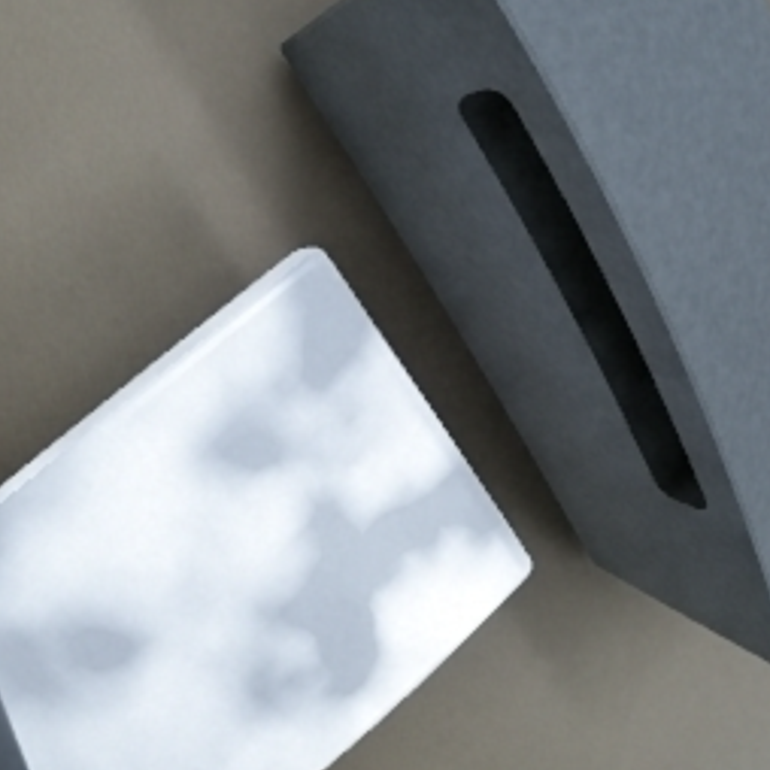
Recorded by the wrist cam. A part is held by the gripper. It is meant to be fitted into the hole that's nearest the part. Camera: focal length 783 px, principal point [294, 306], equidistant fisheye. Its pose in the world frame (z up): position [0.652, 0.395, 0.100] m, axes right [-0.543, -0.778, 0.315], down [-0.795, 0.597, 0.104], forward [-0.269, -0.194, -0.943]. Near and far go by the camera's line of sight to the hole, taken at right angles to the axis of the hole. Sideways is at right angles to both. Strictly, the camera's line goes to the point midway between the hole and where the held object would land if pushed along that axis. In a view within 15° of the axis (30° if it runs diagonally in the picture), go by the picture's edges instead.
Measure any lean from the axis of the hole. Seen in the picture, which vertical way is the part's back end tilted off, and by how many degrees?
Down, 3°
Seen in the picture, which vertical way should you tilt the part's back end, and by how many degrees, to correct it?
Up, 3°
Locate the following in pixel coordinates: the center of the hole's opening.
[601, 324]
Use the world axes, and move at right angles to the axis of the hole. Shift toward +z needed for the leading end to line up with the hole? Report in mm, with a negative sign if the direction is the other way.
17.2
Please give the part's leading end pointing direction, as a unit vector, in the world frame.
[0.00, -1.00, -0.10]
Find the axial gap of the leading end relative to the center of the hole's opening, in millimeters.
16.1
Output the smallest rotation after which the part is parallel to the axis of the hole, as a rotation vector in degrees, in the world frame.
[-6, 0, 0]
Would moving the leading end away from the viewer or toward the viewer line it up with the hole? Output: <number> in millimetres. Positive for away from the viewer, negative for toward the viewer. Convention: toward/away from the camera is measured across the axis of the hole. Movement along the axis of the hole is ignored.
-17.3
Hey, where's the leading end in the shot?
[433, 419]
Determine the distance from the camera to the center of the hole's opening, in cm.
8.3 cm
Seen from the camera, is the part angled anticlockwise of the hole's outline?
Yes
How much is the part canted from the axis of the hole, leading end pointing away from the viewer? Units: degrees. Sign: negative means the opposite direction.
5
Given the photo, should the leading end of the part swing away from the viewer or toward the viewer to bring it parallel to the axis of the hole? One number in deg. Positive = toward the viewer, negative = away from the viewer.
5
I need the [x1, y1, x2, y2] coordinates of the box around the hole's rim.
[450, 84, 711, 514]
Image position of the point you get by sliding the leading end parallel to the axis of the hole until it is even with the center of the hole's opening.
[527, 337]
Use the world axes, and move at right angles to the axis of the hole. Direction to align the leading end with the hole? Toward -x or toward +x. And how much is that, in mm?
4.7 mm +x
